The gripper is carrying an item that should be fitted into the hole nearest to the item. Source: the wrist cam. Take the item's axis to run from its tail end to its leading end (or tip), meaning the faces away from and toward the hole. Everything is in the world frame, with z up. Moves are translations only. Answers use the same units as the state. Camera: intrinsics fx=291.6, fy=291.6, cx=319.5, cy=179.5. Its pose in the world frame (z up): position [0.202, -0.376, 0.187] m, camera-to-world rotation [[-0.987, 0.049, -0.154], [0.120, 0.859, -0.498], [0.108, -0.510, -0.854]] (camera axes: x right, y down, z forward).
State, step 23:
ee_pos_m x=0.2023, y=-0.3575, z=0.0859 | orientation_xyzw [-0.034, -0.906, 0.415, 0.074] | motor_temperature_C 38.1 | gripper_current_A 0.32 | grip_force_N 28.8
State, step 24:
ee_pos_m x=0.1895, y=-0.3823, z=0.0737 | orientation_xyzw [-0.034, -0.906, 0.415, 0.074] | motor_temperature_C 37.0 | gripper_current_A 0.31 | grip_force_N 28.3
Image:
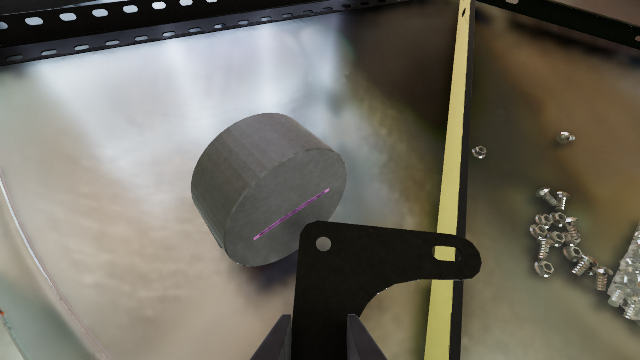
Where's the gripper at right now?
x=0.1895, y=-0.3823, z=0.0737
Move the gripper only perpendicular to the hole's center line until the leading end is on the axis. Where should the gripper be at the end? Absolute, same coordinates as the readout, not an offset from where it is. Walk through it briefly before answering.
Now at x=0.1895, y=-0.3823, z=0.0737
Move by x=0.0001, y=0.0002, z=-0.0005
x: 0.1895 + 0.0001 = 0.1896
y: -0.3823 + 0.0002 = -0.3821
z: 0.0737 - 0.0005 = 0.0732
Answer: x=0.1896, y=-0.3821, z=0.0732
